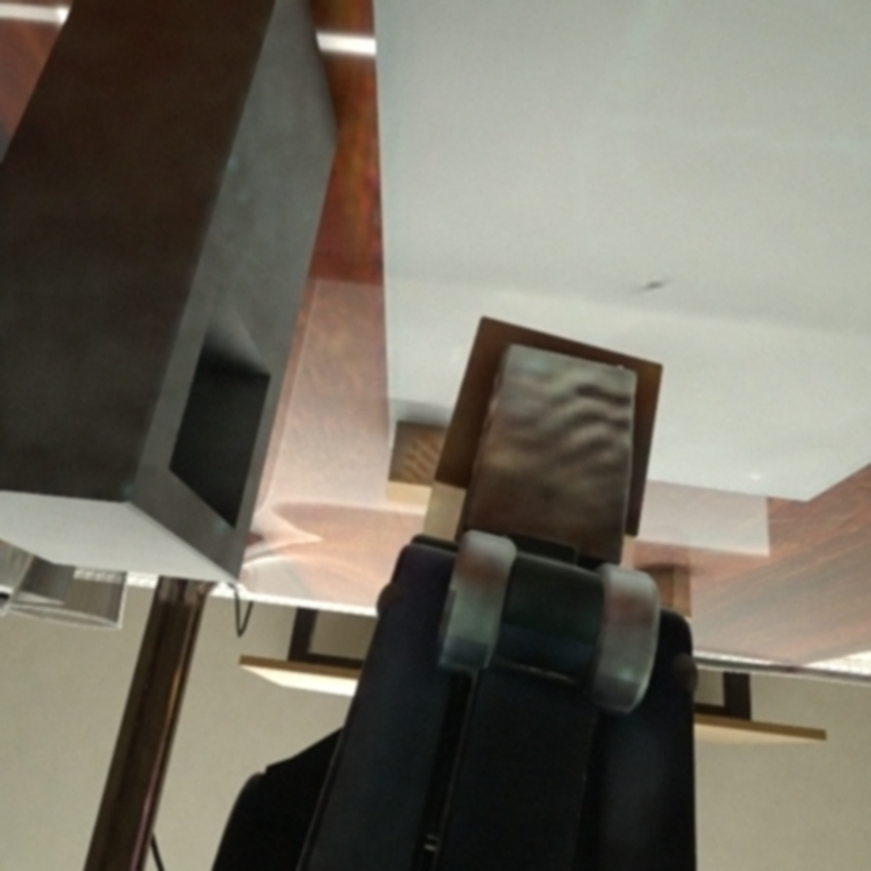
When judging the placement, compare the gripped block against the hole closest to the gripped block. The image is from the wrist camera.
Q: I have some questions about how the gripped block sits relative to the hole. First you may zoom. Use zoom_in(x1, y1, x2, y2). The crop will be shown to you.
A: zoom_in(40, 170, 550, 680)
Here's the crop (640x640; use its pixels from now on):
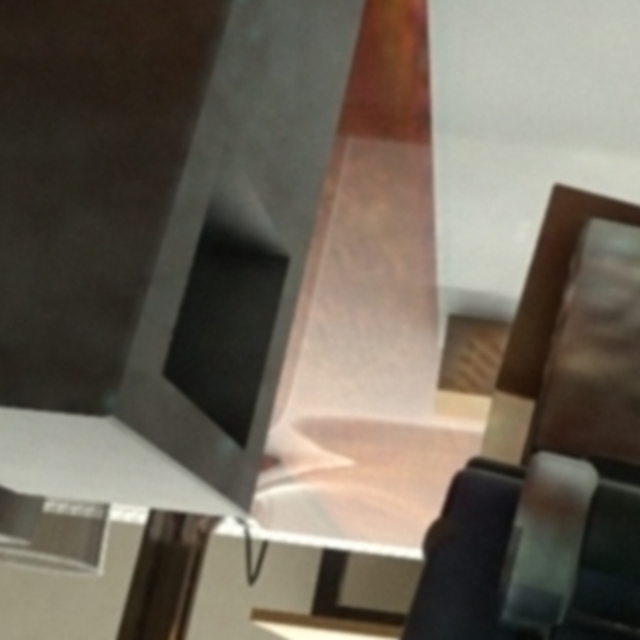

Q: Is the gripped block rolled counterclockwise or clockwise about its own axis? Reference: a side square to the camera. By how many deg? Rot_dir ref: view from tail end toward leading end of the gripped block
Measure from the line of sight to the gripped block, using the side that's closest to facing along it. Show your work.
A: Across its leading end, its midline runs from [484, 432] to [539, 241]
Square to the camera, that would run from [483, 438] to [543, 224]
So it's rolled about 26° clockwise
=> Clockwise, 26°

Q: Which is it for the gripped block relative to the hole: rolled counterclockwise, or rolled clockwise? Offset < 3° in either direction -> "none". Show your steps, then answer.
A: Across its leading end, its midline runs from [484, 432] to [539, 241]
Matched to the hole, that would run from [483, 435] to [540, 237]
So it's rolled about 4° clockwise
=> Clockwise

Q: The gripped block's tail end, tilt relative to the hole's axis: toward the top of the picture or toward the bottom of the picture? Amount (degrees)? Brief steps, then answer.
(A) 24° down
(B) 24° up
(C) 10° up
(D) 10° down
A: Leading end at [513, 331]
10 mm back along its center line: [585, 351]
If it were straight, that would be at [588, 338]
The difference has a component of 13.5 px toward the bottom of the picture
At about 7.49 px/mm, that's 13.5 / 7.49 = 1.8 mm
Its tail end leans asin(1.8 / 10) = 10° that way, so its leading end points toward the top of the picture
=> D

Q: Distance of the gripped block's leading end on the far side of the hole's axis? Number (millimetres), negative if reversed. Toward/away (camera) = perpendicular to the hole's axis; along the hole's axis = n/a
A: 1.7

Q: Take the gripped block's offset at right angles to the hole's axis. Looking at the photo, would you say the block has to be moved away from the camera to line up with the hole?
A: No

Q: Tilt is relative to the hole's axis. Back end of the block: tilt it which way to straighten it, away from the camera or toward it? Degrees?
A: Toward the camera, 3°

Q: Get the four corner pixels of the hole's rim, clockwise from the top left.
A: [226, 139], [290, 256], [245, 451], [160, 374]

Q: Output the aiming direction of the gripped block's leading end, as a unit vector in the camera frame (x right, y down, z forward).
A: [-0.96, -0.27, 0.04]

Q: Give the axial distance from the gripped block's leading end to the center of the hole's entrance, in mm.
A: 37.9 mm

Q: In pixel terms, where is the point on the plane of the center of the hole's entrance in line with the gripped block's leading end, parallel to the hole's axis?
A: [240, 307]

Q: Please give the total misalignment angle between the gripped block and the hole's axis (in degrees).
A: 11°
